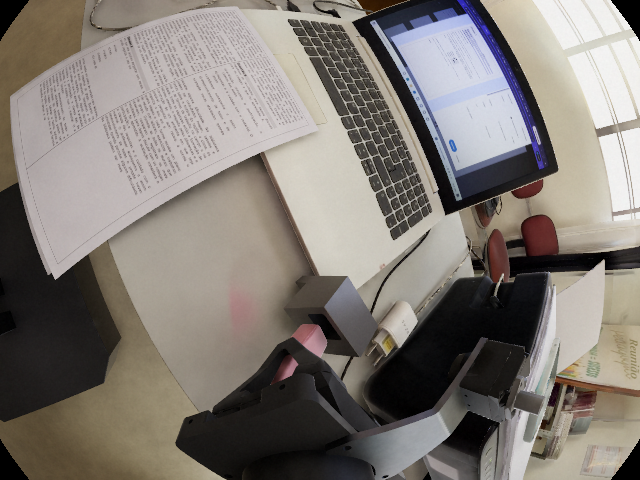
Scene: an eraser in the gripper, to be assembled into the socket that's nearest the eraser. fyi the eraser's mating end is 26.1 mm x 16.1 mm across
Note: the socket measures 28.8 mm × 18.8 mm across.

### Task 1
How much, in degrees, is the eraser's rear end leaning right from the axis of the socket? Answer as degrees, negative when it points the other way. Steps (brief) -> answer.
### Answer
Leading end at (315, 331)
30 mm back along its center line: (297, 360)
If it were straight, that would be at (293, 360)
The difference has a component of 3.2 px right
At about 1.38 px/mm, that's 3.2 / 1.38 = 2.3 mm
Its rear end leans asin(2.3 / 30) = 4° that way, so its leading end points left
Answer: 4
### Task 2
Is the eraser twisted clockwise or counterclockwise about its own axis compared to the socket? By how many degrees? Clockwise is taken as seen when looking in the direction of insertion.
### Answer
clockwise, 10 degrees
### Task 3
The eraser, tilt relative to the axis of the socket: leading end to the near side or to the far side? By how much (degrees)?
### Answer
far side, 7 degrees
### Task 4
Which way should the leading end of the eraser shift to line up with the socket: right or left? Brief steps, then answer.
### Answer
Leading end at (315, 331), socket at (324, 327)
Gap along the axis ≈ 3.7 mm
Pushed straight in, it lands at (318, 328)
Its miss has a component of 4.3 px left
Scale that way ≈ 1.28 px/mm
Offset = 4.3 / 1.28 = 3.4 mm
Answer: right
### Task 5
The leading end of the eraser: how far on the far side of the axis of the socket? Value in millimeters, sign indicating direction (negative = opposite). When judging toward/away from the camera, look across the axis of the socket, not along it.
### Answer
8.0
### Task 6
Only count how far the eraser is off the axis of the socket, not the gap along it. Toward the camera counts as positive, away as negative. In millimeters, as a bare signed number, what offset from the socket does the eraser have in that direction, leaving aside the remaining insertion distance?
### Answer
-8.0
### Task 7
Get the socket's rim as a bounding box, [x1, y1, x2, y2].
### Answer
[306, 313, 342, 340]
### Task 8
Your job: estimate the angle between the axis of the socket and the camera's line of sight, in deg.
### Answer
62 degrees
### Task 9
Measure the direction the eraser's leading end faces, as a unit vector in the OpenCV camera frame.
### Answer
[0.43, -0.47, 0.77]
